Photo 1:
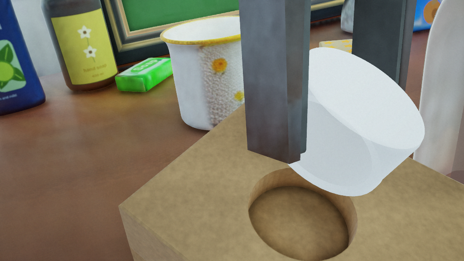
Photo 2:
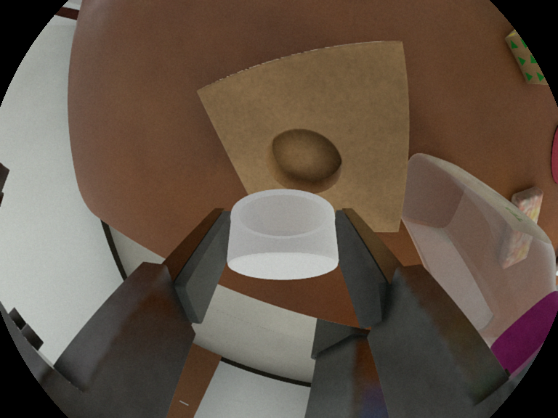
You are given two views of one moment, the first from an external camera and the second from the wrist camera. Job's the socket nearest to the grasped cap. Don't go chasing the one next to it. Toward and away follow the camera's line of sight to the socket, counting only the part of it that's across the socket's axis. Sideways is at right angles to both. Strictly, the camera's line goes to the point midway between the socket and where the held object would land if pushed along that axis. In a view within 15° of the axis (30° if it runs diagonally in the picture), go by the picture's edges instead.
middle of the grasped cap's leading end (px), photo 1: (324, 139)
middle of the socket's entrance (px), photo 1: (302, 209)
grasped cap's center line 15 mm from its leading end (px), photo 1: (353, 105)
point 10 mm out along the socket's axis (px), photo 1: (307, 193)
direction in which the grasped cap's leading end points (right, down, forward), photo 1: [-0.38, 0.65, 0.66]
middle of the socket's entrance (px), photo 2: (302, 164)
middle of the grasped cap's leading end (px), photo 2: (282, 219)
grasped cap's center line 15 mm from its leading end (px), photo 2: (282, 256)
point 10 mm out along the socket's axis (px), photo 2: (298, 176)
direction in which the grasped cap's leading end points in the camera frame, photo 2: [0.01, -0.86, 0.50]
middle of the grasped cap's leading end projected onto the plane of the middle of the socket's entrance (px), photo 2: (302, 164)
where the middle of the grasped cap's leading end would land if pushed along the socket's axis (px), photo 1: (302, 209)

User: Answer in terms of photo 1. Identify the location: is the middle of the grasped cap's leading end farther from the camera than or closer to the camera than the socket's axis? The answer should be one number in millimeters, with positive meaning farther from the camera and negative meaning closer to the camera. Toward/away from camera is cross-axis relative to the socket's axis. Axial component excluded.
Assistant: -0.1

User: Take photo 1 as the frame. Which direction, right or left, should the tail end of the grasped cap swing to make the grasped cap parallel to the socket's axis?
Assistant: left

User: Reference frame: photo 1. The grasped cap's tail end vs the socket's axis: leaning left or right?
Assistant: right

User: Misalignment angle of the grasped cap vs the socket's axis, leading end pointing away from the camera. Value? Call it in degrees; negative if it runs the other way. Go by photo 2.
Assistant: -9

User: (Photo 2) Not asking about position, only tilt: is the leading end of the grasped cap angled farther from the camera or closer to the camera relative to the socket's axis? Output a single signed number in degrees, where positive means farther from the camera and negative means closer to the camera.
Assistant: -9
